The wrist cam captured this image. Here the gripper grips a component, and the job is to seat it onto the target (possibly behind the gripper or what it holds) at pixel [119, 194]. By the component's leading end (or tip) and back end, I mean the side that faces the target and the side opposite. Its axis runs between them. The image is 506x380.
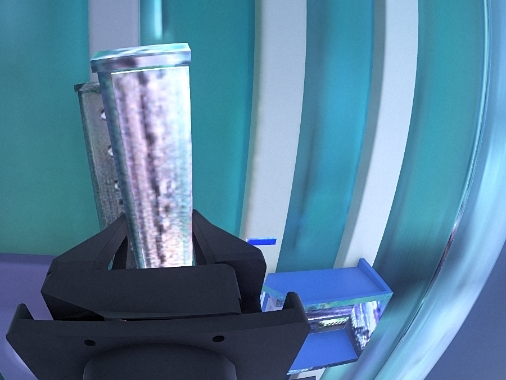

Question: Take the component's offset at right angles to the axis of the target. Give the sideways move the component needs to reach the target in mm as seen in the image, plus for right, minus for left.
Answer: -28 mm
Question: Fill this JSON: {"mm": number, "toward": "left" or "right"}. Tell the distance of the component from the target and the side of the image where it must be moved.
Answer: {"mm": 28, "toward": "left"}
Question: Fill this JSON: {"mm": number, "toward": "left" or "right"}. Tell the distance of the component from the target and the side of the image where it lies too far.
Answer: {"mm": 28, "toward": "right"}
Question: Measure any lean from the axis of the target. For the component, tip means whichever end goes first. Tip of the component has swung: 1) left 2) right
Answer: 1
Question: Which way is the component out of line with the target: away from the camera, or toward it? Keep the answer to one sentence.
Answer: It is out of line toward the camera.
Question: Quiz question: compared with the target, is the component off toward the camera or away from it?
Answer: Toward it
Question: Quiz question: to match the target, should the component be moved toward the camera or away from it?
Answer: Away from it
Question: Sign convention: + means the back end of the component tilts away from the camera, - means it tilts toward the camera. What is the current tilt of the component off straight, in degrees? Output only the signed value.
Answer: +18
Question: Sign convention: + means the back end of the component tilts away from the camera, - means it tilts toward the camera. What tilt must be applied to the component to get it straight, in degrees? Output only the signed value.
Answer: -18
